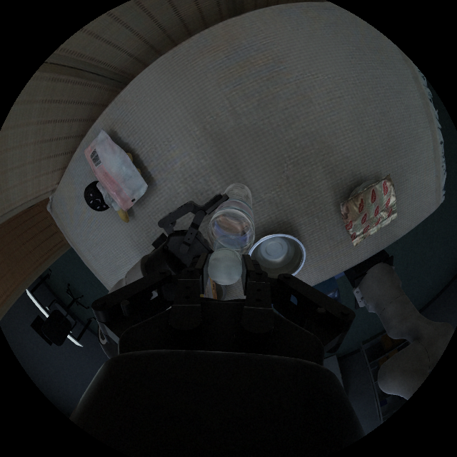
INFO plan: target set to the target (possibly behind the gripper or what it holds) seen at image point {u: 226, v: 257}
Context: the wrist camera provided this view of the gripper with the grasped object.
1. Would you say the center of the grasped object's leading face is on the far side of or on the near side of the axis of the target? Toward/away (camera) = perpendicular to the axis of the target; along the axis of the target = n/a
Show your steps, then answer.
Leading end at (225, 262), target at (226, 257)
Gap along the axis ≈ 5.2 mm
Pushed straight on, it lands at (226, 259)
Its miss has a component of 1.8 px to the far side
Scale that way ≈ 0.83 px/mm
Offset = 1.8 / 0.83 = 2.2 mm
Final answer: far side
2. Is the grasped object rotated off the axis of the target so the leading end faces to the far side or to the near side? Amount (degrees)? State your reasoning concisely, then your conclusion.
Leading end at (225, 262)
10 mm back along its center line: (225, 268)
If it were straight, that would be at (224, 269)
The difference has a component of 1.5 px to the near side
At about 0.85 px/mm, that's 1.5 / 0.85 = 1.8 mm
Its back end leans asin(1.8 / 10) = 10° that way, so its leading end points to the far side
Final answer: far side, 10 degrees
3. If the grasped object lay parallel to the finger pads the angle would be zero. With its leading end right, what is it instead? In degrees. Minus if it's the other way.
1
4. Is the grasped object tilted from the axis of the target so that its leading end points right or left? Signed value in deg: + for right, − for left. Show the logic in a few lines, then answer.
Leading end at (225, 262)
10 mm back along its center line: (225, 268)
If it were straight, that would be at (224, 269)
The difference has a component of 0.5 px right
At about 1.13 px/mm, that's 0.5 / 1.13 = 0.4 mm
Its back end leans asin(0.4 / 10) = 2° that way, so its leading end points left
Final answer: -2
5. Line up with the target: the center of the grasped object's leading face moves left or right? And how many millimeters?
right, 0.2 mm
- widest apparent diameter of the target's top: 26 px
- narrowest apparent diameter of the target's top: 21 px
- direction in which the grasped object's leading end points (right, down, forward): [0.02, -0.30, 0.95]
